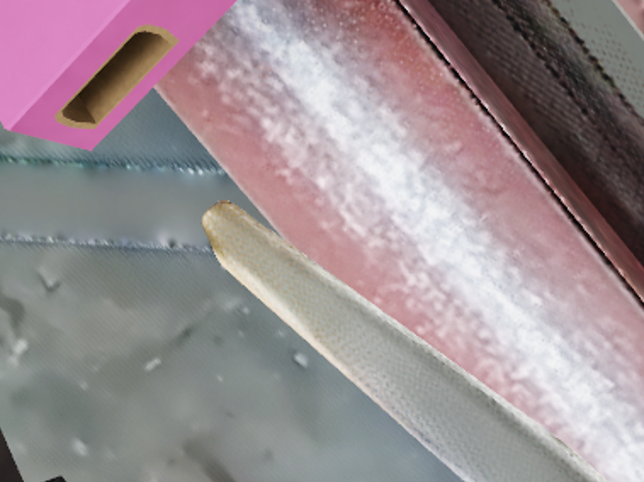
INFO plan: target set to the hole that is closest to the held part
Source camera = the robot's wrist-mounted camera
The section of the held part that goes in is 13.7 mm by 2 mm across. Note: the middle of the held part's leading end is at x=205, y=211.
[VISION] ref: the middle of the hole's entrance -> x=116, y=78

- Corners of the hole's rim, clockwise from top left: x=140, y=27, x=175, y=41, x=93, y=126, x=56, y=116
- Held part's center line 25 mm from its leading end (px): x=328, y=313
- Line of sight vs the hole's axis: 55.9°
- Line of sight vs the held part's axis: 62.9°
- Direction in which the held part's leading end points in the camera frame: [-0.77, -0.62, 0.17]
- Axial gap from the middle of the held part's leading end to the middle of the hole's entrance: 25.1 mm
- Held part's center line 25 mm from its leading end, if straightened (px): x=292, y=344
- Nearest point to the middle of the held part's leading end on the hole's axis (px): x=200, y=206
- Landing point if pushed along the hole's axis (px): x=122, y=84
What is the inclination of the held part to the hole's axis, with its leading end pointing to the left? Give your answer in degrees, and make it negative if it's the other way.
15.8
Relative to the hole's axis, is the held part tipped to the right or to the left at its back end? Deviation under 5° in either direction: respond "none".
Right
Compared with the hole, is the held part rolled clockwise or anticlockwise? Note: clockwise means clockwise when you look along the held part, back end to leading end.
Anticlockwise
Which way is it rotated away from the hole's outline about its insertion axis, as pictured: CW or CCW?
CCW
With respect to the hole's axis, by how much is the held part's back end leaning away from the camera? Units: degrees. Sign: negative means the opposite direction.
-1.5
